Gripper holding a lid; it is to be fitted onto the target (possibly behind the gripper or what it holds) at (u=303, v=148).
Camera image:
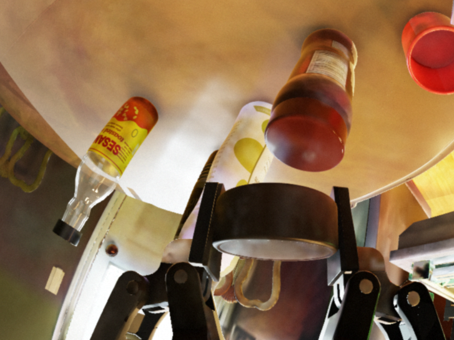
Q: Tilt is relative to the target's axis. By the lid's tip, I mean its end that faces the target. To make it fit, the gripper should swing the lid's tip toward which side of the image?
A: Right

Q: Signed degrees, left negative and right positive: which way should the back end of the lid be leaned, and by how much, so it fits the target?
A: -14.4°

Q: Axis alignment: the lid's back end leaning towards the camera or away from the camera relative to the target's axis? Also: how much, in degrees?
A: 5.4 degrees away

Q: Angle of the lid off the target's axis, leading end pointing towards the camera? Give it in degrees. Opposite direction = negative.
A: 5.4

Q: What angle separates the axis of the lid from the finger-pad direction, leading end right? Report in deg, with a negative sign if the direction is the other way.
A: 0.2
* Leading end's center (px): (277, 207)
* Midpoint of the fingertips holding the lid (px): (277, 193)
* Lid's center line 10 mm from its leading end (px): (276, 231)
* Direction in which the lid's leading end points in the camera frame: [0.05, -0.93, 0.38]
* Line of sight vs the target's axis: 49.4 degrees
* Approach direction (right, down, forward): [0.30, -0.84, 0.45]
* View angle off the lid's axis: 70.3 degrees
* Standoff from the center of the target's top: 35.0 mm
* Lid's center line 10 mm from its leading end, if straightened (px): (270, 229)
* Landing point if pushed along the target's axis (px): (296, 145)
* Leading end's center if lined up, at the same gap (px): (285, 210)
